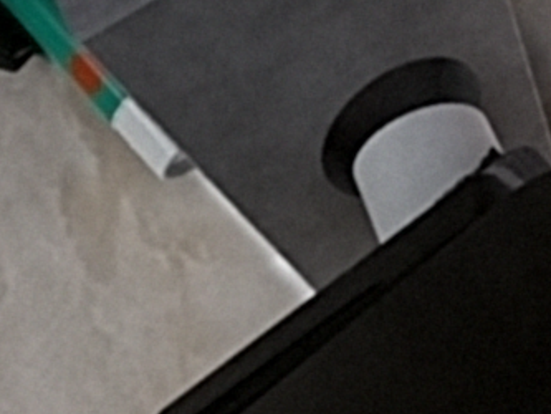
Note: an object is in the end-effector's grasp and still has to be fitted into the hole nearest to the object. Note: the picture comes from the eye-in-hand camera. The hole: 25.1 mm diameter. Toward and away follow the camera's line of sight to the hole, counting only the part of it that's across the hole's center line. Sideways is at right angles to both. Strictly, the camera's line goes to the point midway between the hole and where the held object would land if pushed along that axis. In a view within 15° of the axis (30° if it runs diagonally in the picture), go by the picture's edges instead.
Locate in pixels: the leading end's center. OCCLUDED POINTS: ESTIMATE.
[422, 150]
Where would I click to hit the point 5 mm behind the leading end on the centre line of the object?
[435, 180]
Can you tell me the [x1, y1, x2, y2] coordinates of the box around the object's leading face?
[353, 104, 487, 193]
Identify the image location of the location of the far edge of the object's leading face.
[443, 178]
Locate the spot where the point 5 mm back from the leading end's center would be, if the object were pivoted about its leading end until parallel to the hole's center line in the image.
[440, 175]
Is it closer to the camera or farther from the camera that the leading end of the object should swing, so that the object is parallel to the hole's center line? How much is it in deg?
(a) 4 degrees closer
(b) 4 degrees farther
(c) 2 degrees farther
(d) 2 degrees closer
b
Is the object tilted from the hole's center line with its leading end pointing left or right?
Right
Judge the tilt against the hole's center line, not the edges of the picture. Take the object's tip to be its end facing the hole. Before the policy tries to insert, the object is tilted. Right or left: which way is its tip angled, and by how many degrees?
Right, 11 degrees
